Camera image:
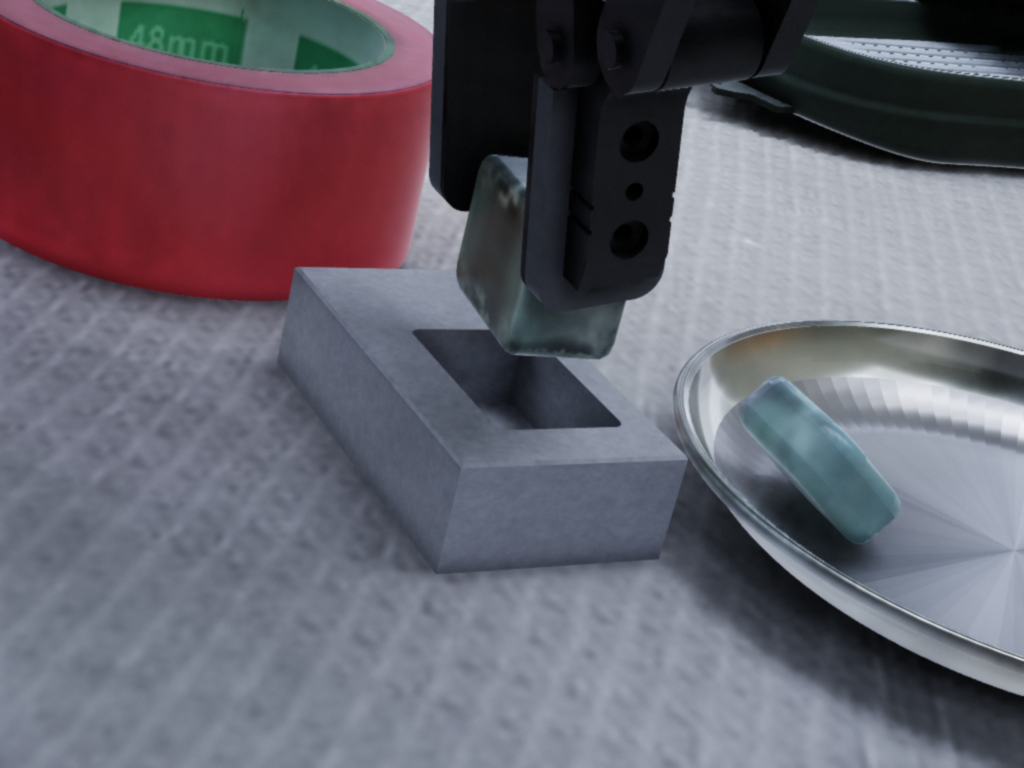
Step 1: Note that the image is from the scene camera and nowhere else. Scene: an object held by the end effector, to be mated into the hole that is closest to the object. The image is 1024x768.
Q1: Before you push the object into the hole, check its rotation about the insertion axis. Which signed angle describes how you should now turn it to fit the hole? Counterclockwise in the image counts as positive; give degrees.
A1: +6.7°
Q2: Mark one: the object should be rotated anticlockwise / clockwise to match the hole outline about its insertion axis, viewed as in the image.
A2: anticlockwise
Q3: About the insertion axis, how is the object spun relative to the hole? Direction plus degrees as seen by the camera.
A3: CW 6.7°
